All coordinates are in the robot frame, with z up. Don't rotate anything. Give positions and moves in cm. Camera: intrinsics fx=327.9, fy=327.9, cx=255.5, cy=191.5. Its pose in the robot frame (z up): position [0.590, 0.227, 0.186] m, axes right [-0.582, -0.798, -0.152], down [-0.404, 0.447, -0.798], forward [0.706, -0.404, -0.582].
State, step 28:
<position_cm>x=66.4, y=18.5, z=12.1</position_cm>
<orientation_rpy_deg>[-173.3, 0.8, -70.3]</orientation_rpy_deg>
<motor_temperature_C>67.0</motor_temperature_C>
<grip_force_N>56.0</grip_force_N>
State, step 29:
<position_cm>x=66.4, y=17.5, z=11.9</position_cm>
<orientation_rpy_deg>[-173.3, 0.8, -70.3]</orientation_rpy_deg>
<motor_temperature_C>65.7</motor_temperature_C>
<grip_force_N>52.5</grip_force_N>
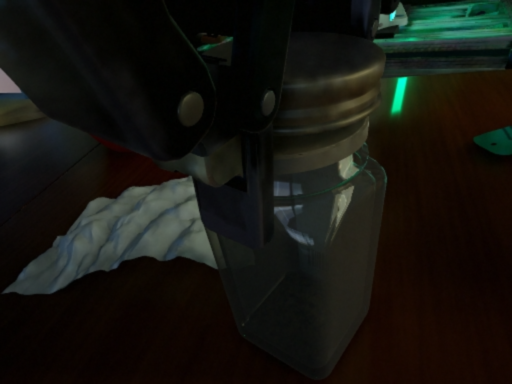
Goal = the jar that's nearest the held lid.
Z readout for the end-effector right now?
11.9
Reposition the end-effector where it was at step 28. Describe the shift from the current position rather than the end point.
x=0.0, y=1.0, z=0.2
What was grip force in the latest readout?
52.5 N
